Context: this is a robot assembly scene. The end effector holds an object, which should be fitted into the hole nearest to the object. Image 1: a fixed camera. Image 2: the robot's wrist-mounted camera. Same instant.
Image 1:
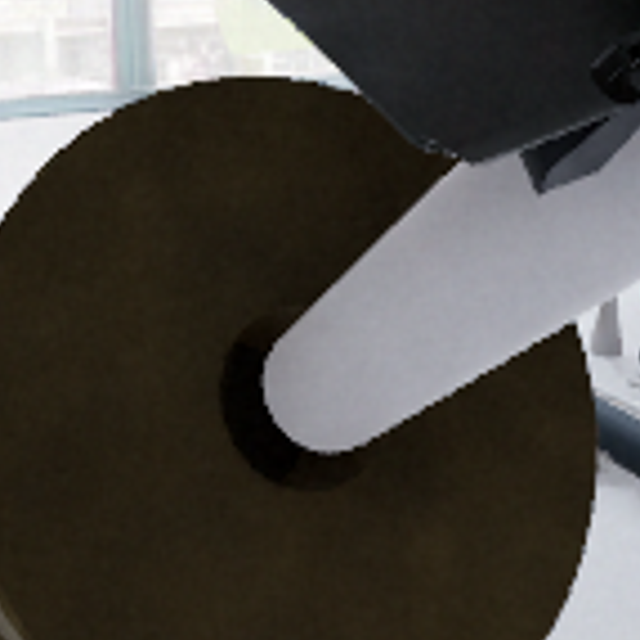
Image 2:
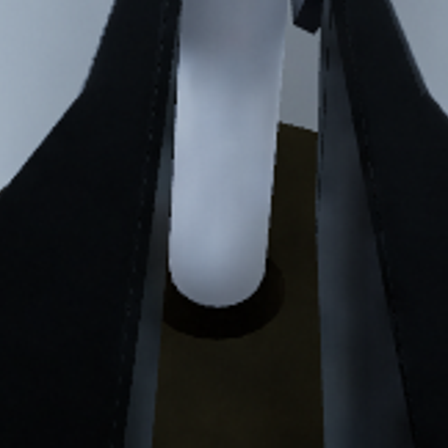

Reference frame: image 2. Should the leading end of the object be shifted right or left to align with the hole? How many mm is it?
left, 0.1 mm
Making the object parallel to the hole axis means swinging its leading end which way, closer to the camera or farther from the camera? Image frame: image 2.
closer
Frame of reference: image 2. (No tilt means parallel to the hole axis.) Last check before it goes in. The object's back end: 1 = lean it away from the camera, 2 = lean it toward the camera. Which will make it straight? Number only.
1
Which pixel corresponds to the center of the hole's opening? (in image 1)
(308, 395)
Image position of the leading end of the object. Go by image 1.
(322, 389)
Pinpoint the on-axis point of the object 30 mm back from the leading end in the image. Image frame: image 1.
(535, 224)
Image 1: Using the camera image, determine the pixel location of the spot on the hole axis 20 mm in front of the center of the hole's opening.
(435, 355)
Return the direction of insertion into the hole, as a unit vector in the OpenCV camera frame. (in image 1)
[-0.31, 0.27, 0.91]
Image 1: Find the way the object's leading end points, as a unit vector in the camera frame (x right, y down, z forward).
[-0.28, 0.41, 0.87]
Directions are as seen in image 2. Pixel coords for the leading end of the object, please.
(216, 268)
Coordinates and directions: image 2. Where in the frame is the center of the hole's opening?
(215, 287)
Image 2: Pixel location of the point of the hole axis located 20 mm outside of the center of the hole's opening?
(221, 149)
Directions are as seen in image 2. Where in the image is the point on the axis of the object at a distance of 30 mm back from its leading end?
(228, 85)
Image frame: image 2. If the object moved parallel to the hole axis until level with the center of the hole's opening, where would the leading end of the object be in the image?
(215, 288)
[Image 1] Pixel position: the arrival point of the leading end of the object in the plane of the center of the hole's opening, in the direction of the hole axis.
(307, 394)
